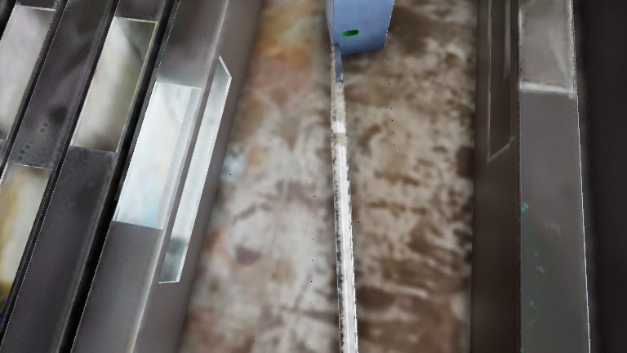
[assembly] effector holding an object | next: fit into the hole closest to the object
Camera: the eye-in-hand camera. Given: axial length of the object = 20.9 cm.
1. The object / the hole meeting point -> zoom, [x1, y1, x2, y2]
[280, 0, 380, 100]
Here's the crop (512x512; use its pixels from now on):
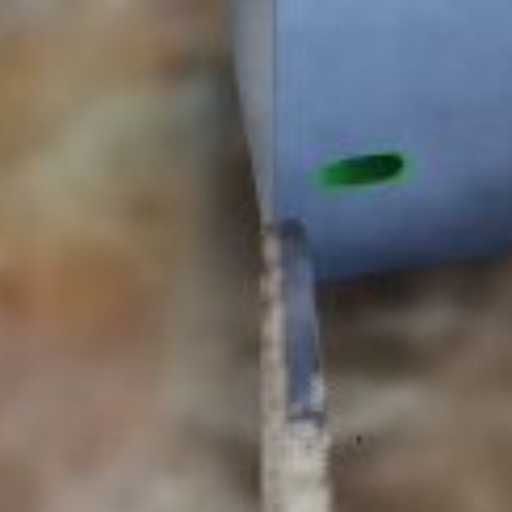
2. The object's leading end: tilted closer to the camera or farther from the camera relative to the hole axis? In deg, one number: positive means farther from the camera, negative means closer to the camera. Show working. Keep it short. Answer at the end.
Leading end at (285, 222)
20 mm back along its center line: (294, 430)
If it were straight, that would be at (322, 439)
The difference has a component of 12.3 px closer to the camera
At about 6.0 px/mm, that's 12.3 / 6.0 = 2.1 mm
Its rear end leans asin(2.1 / 20) = 6° that way, so its leading end points farther from the camera
Answer: 6
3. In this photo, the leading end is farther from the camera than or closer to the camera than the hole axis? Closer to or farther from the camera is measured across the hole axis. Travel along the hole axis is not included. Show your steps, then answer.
Leading end at (285, 222), hole at (363, 170)
Gap along the axis ≈ 2.3 mm
Pushed straight in, it lands at (281, 198)
Its miss has a component of 8.3 px farther from the camera
Scale that way ≈ 7.25 px/mm
Offset = 8.3 / 7.25 = 1.1 mm
Answer: farther
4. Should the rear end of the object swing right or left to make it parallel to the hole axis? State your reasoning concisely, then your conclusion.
Leading end at (285, 222)
20 mm back along its center line: (294, 430)
If it were straight, that would be at (322, 439)
The difference has a component of 25.2 px left
At about 12.69 px/mm, that's 25.2 / 12.69 = 2.0 mm
Its rear end leans asin(2.0 / 20) = 6° that way, so its leading end points right
Answer: right
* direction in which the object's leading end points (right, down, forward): [-0.02, -0.94, 0.34]
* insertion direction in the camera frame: [-0.13, -0.96, 0.26]
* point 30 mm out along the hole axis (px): (425, 503)
